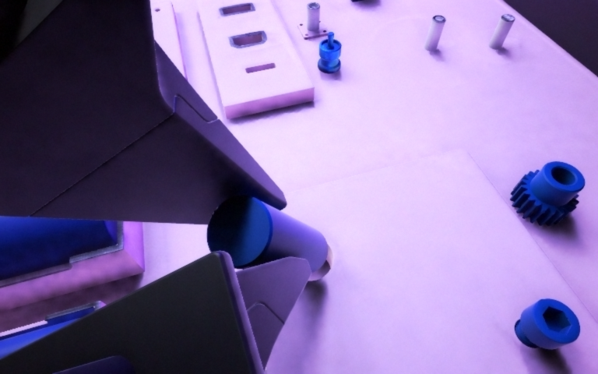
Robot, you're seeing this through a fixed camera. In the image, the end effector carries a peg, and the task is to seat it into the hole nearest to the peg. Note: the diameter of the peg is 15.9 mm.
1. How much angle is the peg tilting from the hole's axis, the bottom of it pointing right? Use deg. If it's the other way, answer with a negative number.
17
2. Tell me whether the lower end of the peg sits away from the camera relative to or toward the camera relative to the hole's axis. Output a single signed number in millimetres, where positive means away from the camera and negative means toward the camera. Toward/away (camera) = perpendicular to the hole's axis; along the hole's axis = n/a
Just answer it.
-1
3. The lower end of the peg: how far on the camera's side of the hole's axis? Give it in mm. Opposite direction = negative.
1
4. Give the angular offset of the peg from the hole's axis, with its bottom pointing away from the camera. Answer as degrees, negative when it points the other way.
21
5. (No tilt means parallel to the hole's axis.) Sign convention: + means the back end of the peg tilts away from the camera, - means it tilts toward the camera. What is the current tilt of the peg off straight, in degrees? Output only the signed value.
-21
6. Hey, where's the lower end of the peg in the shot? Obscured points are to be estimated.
(305, 250)
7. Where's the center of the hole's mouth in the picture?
(309, 257)
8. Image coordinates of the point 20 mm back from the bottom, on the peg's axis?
(285, 244)
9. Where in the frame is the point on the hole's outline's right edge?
(333, 257)
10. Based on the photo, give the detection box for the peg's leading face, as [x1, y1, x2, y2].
[283, 227, 328, 273]
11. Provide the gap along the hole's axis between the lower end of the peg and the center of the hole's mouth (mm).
9 mm
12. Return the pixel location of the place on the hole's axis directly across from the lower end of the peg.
(309, 246)
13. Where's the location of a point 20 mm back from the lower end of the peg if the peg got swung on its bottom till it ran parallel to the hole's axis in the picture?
(305, 220)
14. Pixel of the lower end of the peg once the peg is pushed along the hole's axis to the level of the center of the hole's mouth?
(305, 260)
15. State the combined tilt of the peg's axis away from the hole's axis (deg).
26°
